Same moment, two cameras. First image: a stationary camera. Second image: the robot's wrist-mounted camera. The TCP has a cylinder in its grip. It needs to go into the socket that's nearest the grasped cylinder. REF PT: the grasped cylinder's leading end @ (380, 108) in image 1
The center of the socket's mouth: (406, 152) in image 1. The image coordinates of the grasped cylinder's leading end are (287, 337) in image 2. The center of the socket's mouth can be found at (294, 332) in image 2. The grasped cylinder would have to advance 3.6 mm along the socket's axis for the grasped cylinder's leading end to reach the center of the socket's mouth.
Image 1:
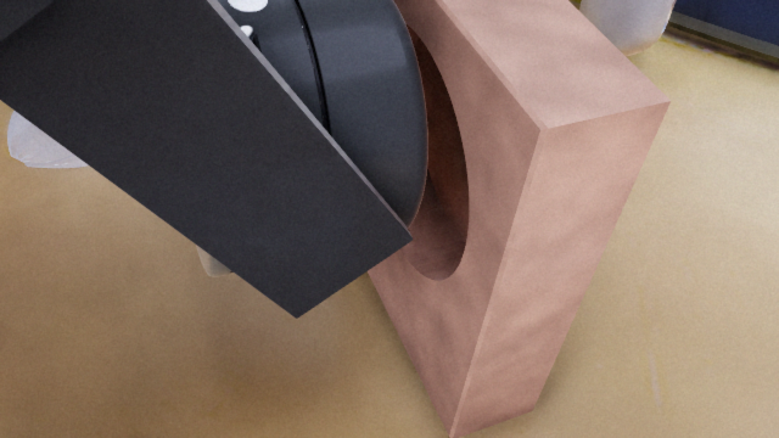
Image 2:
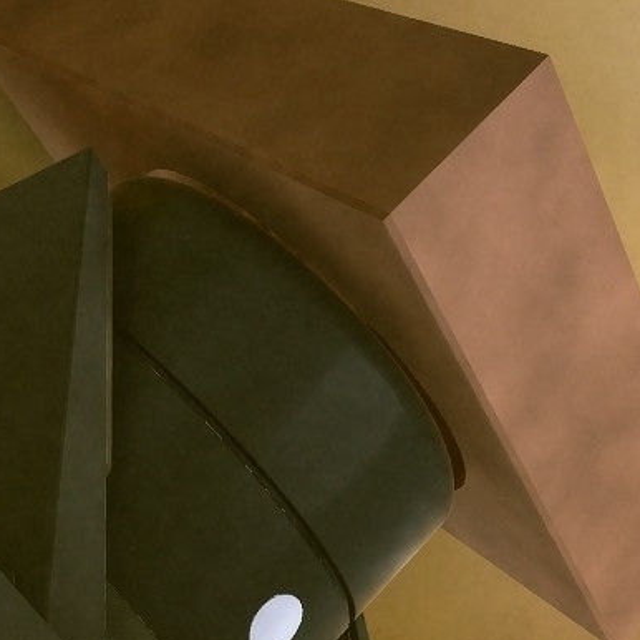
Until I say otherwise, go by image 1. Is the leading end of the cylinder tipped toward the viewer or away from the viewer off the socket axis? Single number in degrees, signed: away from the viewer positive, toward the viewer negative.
-0.4

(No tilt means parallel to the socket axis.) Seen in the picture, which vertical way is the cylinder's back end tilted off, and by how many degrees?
Up, 3.2°

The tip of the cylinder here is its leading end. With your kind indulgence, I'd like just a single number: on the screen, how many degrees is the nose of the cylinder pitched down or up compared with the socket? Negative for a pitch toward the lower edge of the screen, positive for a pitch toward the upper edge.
-3.2°

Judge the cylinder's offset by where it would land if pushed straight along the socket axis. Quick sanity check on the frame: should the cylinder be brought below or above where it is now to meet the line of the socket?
Below
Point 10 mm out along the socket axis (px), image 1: (362, 162)
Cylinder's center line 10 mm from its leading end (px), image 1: (335, 114)
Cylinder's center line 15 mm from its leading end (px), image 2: (200, 422)
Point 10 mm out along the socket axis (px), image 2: (241, 385)
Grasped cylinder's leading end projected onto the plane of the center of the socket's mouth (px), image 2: (307, 317)
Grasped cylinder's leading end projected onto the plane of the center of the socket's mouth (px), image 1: (396, 105)
